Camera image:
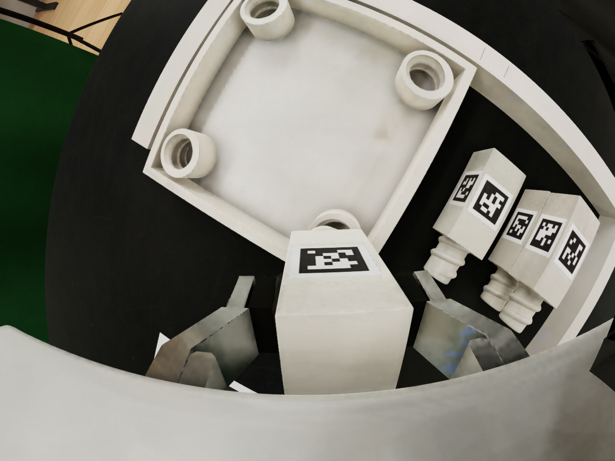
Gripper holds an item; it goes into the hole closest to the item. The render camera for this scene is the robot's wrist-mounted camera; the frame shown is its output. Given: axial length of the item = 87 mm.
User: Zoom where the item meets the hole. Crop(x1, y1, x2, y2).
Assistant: crop(250, 210, 390, 350)
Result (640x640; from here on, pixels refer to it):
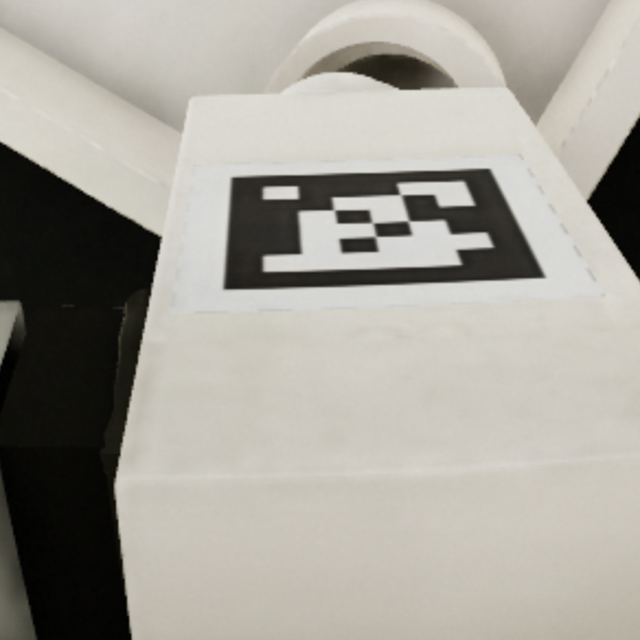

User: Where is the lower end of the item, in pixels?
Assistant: (336, 152)

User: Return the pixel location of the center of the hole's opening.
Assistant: (378, 138)

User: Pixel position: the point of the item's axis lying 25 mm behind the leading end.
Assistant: (351, 237)

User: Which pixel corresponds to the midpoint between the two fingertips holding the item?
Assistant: (385, 379)

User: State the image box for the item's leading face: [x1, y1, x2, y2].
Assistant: [250, 69, 422, 232]

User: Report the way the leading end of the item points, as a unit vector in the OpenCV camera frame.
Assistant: [0.00, -0.28, 0.96]

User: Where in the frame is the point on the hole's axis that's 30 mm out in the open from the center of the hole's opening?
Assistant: (361, 202)

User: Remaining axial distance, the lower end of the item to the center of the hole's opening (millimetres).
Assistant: Hard to tell when looking along the axis: roughly 0 to 13 mm. A look from the side would settle it.

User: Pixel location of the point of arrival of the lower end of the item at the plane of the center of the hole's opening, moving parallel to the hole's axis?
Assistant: (341, 139)

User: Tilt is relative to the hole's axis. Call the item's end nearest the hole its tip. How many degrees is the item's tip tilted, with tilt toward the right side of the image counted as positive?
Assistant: -8.4°

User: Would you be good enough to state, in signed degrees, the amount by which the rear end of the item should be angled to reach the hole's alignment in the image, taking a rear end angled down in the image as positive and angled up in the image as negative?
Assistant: -6.3°

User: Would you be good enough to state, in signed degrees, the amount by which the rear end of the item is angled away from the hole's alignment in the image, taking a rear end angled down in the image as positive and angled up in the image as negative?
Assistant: +6.3°

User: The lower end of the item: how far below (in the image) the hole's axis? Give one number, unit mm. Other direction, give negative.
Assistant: 0.3
